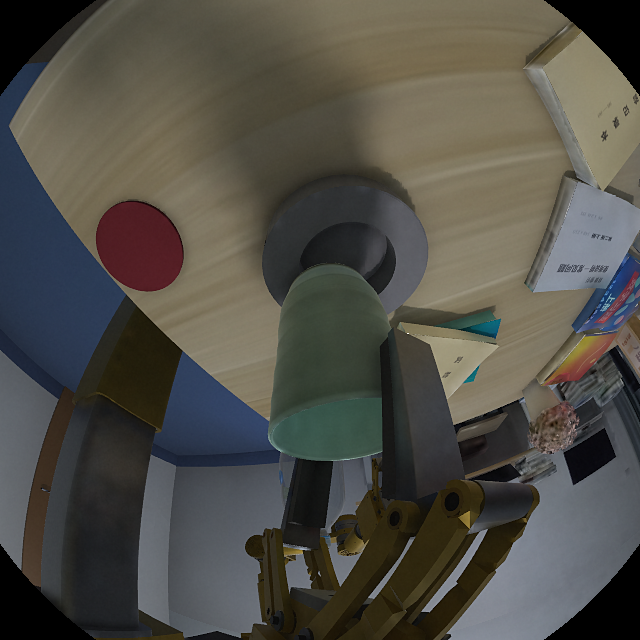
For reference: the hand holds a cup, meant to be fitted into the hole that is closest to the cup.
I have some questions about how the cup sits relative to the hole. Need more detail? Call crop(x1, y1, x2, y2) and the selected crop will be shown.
crop(170, 150, 540, 520)
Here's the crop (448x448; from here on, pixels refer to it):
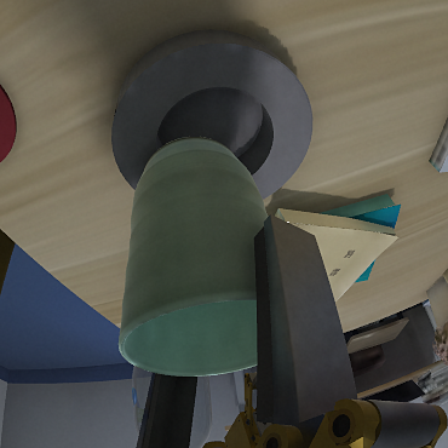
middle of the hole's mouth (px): (216, 144)
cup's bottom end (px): (191, 177)
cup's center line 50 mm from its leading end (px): (200, 238)
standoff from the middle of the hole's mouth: 5 mm
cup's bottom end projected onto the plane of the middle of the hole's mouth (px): (190, 172)
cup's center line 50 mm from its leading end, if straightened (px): (200, 239)
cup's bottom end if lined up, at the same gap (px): (217, 148)

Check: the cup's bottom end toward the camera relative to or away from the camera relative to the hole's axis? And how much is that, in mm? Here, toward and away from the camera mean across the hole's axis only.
away, 18 mm

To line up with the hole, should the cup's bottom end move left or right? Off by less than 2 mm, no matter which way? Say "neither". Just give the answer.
right

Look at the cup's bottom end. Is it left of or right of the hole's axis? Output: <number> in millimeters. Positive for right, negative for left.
-19
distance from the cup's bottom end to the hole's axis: 26 mm
